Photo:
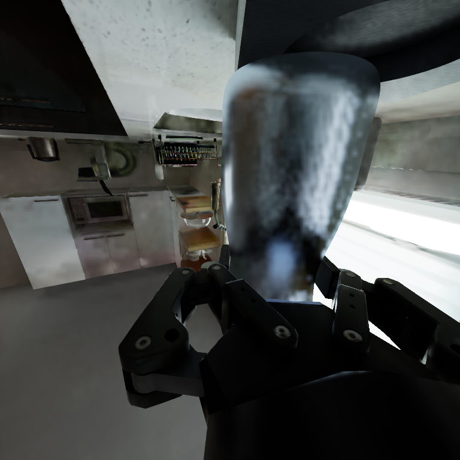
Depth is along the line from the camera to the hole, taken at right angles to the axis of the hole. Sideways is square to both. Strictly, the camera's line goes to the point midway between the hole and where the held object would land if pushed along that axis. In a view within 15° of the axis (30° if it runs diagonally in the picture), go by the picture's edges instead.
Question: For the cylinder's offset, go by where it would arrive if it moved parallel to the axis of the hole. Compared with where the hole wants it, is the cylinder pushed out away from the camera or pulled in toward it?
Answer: Pushed out

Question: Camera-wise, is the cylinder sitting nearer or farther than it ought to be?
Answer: farther

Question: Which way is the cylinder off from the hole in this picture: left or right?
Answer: left

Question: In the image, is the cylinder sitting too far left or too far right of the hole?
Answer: Left
